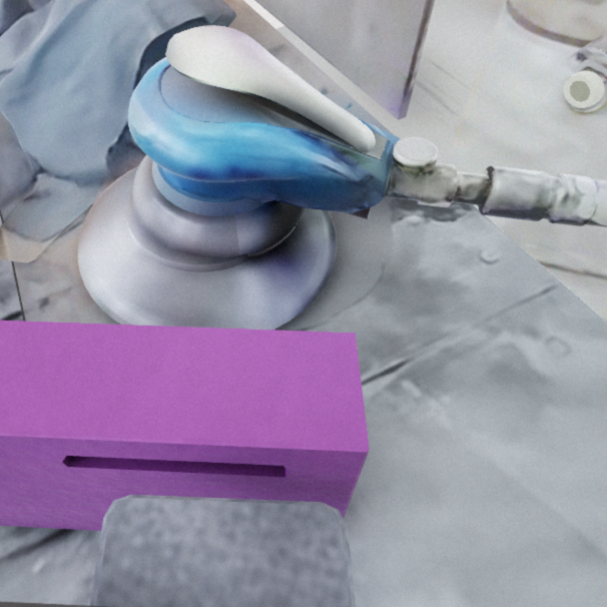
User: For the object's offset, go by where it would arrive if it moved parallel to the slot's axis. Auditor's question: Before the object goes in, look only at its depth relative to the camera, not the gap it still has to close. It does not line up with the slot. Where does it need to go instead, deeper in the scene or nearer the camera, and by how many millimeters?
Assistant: Deeper in the scene, 7.4 mm

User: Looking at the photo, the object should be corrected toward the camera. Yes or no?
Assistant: No

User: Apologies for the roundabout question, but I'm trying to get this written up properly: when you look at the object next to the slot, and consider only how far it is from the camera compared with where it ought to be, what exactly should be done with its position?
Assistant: Move it farther from the camera

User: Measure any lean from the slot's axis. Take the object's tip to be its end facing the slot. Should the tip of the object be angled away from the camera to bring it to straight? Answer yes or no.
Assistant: no

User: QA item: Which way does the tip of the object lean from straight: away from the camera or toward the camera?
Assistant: The tip leans 2° away from the camera.

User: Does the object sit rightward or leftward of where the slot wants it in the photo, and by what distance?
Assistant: Rightward, 13.7 mm

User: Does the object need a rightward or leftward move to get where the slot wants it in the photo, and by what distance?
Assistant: Leftward, 13.7 mm

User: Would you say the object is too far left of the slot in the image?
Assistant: No
